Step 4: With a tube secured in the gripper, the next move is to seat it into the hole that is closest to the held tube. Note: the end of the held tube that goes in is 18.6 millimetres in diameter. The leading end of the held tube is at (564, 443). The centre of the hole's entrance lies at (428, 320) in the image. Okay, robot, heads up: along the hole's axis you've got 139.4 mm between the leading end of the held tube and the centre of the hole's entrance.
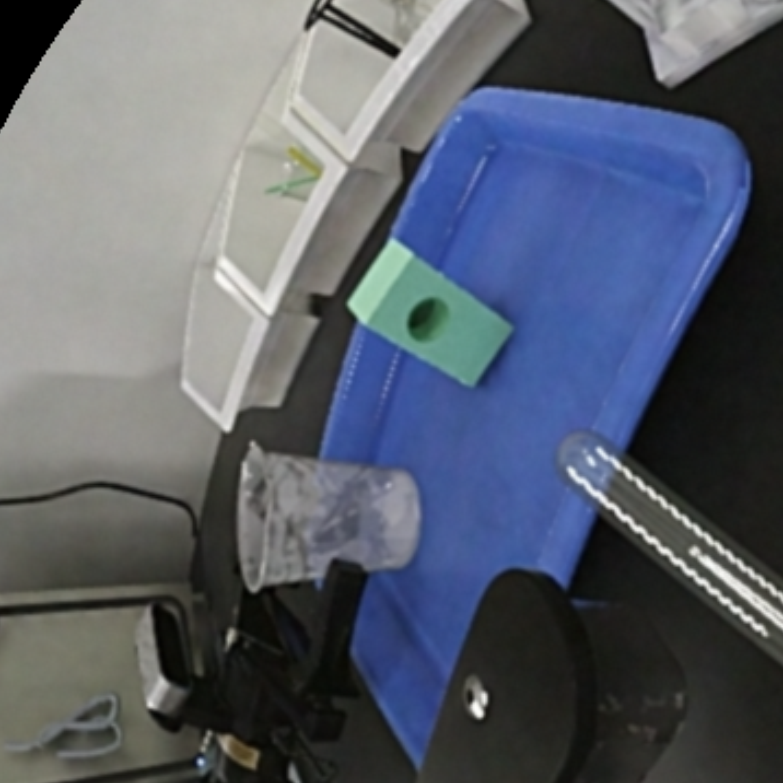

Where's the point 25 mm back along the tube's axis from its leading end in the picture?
(621, 491)
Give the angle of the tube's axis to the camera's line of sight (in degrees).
61.8
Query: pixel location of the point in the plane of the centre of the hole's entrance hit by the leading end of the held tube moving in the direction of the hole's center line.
(412, 305)
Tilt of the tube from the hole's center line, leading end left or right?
Left
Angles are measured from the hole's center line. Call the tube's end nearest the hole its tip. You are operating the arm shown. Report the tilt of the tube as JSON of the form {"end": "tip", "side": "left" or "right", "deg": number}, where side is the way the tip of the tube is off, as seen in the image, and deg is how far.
{"end": "tip", "side": "left", "deg": 5.6}
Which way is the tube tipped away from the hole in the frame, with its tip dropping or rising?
rising
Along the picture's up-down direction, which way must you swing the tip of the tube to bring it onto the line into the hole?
Downward
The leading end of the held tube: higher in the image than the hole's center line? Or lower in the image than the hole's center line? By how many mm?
11.8 mm higher
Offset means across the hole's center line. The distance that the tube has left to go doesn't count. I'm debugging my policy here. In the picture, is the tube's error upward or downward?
Upward
